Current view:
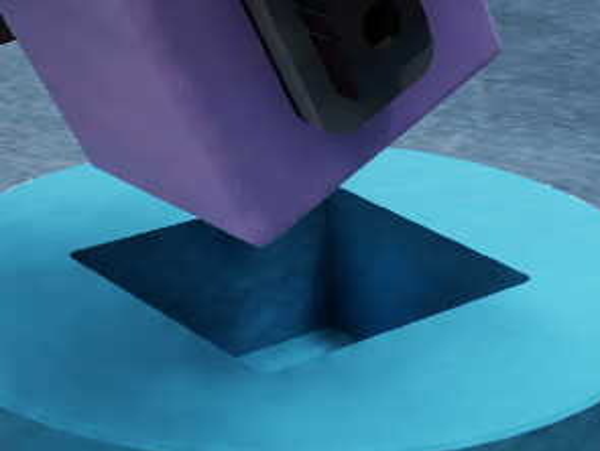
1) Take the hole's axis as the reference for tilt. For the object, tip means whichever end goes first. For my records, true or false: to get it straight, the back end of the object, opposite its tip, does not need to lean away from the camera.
False

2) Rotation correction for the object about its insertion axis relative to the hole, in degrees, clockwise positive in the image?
-2

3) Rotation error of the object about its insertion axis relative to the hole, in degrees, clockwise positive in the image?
+2

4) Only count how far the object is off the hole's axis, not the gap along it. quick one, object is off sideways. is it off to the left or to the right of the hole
to the left

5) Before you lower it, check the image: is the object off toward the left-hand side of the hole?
Yes

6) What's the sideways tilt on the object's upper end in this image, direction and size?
Left, 23°

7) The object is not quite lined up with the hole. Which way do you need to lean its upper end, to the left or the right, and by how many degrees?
To the right, 23°

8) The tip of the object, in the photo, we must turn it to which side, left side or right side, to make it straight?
left
